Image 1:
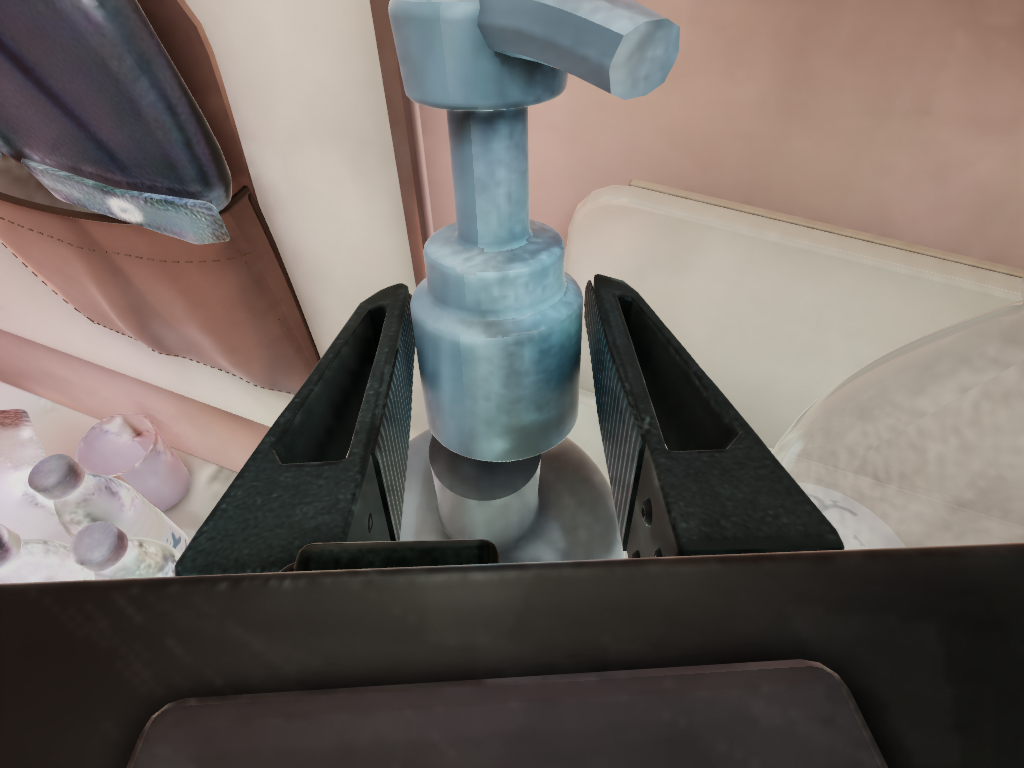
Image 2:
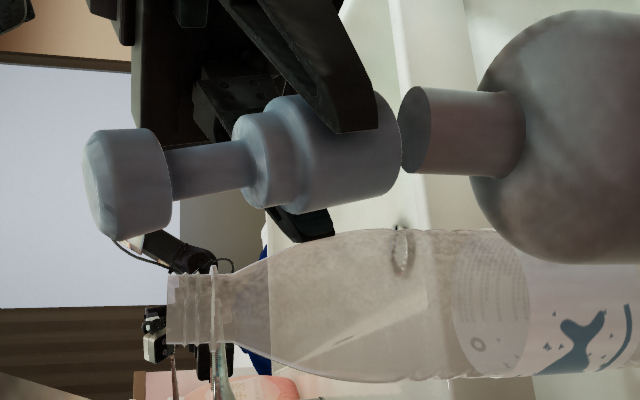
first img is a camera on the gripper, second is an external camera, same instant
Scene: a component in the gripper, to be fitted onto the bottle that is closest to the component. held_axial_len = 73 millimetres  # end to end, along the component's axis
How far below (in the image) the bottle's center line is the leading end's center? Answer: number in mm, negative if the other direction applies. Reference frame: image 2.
3.9
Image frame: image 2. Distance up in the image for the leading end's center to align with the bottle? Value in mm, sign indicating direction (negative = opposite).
3.9
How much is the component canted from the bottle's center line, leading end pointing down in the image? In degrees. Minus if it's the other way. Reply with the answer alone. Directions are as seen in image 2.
-10
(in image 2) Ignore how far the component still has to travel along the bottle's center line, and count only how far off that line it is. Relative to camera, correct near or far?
Near
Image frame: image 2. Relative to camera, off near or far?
Far
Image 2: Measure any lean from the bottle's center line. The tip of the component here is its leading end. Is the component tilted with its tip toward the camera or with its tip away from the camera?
It's tilted 15° with its tip away from the camera.
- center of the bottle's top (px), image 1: (485, 448)
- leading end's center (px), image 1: (502, 411)
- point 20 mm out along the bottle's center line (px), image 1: (482, 394)
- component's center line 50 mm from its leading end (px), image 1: (489, 148)
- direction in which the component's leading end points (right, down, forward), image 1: [0.03, 0.80, 0.60]
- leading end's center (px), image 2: (369, 142)
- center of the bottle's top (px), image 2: (412, 130)
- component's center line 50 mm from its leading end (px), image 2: (190, 172)
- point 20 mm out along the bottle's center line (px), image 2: (341, 126)
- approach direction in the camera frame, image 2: [0.97, 0.02, 0.26]
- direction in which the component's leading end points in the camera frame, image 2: [0.86, -0.18, 0.47]
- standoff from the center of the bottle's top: 11.6 mm
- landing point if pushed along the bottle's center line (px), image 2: (409, 144)
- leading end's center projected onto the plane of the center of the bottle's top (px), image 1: (502, 441)
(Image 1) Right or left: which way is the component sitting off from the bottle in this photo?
right
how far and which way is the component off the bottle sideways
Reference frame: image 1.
3.7 mm right
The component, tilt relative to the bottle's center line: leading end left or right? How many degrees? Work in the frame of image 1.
right, 1 deg
